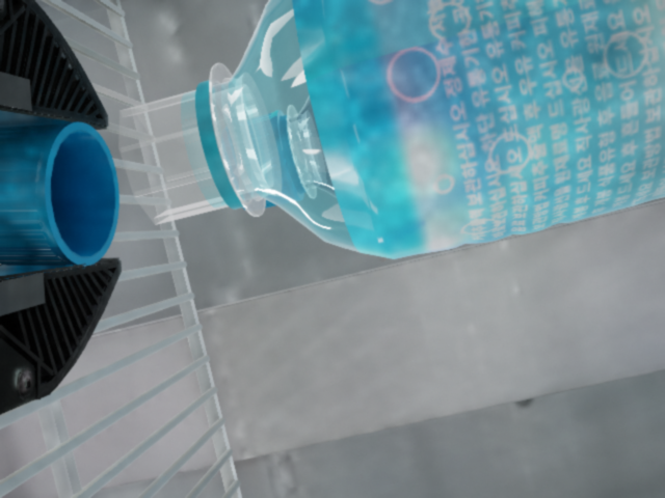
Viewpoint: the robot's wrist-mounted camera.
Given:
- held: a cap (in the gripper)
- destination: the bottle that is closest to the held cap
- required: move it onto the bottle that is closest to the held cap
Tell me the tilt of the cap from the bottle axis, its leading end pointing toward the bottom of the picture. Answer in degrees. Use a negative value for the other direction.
11.3

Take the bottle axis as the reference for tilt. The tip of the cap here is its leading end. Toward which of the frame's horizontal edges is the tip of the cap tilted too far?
Toward the bottom edge

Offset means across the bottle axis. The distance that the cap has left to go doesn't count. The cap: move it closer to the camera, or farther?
Closer

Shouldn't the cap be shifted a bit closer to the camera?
Yes

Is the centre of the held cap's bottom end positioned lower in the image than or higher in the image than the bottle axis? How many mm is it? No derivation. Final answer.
2.7 mm lower

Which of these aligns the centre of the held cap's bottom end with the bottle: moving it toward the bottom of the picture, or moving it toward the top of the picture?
Up

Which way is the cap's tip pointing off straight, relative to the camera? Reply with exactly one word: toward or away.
toward

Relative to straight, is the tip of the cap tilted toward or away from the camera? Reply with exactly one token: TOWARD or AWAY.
TOWARD

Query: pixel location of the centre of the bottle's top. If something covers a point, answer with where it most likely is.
(144, 165)

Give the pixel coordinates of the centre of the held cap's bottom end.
(85, 194)

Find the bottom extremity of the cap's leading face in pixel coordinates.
(94, 265)

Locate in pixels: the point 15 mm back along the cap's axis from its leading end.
(24, 196)

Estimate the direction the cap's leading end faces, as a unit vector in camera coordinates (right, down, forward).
[0.98, -0.02, -0.20]

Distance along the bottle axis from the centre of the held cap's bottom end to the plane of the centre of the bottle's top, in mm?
16.2 mm

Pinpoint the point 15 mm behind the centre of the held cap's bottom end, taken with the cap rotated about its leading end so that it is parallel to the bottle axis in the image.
(23, 210)

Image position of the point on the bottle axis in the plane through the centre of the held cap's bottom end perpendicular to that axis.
(73, 184)
